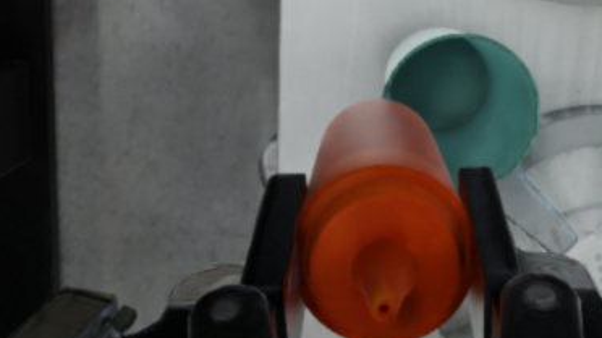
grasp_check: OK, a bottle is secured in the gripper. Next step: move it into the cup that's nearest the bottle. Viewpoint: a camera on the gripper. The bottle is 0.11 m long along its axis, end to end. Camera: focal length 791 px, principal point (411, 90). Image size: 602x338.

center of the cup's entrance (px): (460, 114)
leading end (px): (377, 155)
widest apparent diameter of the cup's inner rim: 154 px
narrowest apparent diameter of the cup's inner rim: 149 px
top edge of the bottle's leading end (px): (377, 98)
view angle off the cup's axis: 14°
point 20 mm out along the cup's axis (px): (470, 128)
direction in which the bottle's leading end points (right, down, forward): [-0.06, -0.14, 0.99]
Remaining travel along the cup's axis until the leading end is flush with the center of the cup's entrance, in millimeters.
Unclear when looking along the axis: about 0 to 18 mm. A look from the side would settle it.
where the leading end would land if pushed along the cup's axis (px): (377, 153)
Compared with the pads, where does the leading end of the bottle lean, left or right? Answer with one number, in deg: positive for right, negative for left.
-1
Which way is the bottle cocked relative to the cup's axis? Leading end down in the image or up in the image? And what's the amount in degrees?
down, 1°
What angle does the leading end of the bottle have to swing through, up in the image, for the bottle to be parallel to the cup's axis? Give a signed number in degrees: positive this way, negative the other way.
+1
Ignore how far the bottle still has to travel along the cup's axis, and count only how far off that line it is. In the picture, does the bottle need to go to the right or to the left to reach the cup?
It needs to go to the right.
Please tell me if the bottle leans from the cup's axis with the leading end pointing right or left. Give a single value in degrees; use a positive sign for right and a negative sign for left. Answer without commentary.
+1
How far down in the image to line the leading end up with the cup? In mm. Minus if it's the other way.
-11.5
